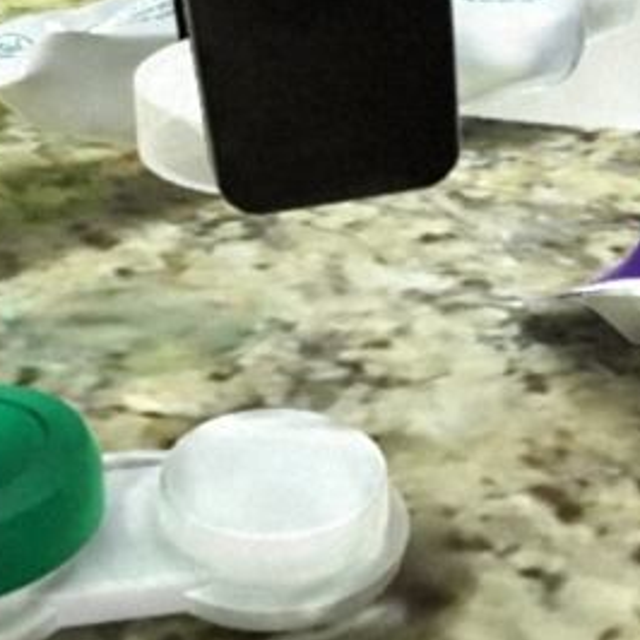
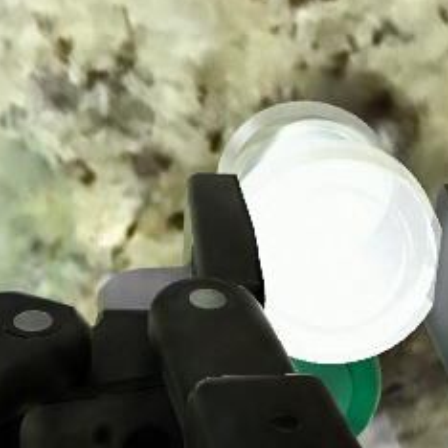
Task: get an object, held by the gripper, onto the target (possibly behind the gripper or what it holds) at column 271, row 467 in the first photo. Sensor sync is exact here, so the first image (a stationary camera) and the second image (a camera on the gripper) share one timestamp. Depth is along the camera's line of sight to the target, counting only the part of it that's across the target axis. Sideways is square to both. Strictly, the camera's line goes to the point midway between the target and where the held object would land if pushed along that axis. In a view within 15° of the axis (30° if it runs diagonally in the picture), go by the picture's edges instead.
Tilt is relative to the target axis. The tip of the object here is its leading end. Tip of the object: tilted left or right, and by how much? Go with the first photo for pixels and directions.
Right by 3°
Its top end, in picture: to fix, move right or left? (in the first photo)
right
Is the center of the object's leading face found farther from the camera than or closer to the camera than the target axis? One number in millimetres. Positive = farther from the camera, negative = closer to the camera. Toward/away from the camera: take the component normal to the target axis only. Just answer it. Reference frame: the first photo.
2.2
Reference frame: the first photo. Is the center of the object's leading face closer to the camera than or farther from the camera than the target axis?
farther
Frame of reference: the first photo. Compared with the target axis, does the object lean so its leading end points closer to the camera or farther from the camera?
farther
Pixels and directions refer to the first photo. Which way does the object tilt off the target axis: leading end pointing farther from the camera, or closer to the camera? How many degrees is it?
farther, 2 degrees
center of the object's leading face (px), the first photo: (298, 135)
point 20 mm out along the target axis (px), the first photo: (266, 307)
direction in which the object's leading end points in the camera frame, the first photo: [0.04, 0.88, 0.47]
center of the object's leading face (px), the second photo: (327, 243)
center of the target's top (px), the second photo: (308, 195)
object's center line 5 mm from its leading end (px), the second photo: (332, 257)
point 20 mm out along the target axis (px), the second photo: (321, 230)
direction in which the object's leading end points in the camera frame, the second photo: [0.01, -0.28, 0.96]
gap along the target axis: 38.2 mm
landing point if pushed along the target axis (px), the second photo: (300, 173)
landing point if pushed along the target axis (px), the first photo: (304, 455)
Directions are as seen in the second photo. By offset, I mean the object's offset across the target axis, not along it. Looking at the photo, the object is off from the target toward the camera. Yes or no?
Yes
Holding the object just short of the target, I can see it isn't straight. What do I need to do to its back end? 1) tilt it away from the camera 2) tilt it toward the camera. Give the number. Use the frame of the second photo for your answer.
2
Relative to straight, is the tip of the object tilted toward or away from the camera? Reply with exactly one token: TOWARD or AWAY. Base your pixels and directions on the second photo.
TOWARD
